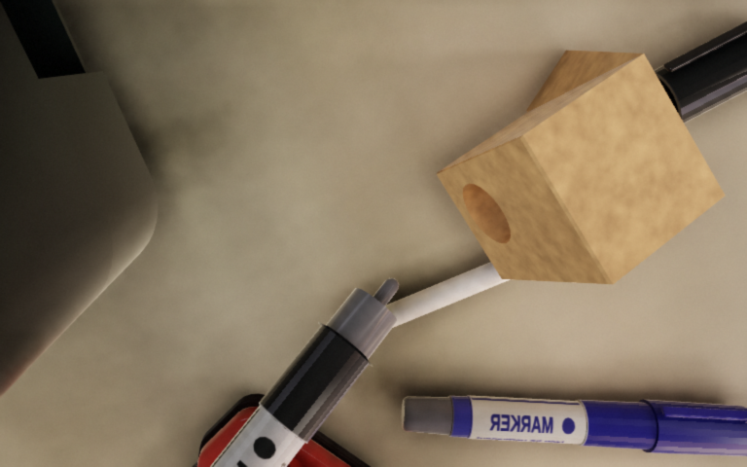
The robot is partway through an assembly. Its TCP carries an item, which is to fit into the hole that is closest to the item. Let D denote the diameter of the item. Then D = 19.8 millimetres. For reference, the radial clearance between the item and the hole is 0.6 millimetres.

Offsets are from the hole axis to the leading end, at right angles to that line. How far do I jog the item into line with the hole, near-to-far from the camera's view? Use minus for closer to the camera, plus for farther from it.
-6.7 mm

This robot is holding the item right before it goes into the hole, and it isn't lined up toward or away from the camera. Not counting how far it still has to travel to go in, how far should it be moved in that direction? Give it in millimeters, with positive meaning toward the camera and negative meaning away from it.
+6.7 mm

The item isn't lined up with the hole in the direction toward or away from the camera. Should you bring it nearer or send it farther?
Nearer

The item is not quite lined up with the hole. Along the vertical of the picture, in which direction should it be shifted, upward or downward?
Upward

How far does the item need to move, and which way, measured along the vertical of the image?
0.6 mm toward the top

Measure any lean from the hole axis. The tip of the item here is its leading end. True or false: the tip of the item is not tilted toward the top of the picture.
False

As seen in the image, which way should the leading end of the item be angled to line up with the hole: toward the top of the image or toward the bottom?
bottom

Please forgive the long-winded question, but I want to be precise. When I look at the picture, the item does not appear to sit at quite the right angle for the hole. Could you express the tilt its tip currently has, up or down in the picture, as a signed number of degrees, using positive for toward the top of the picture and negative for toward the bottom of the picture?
+16°
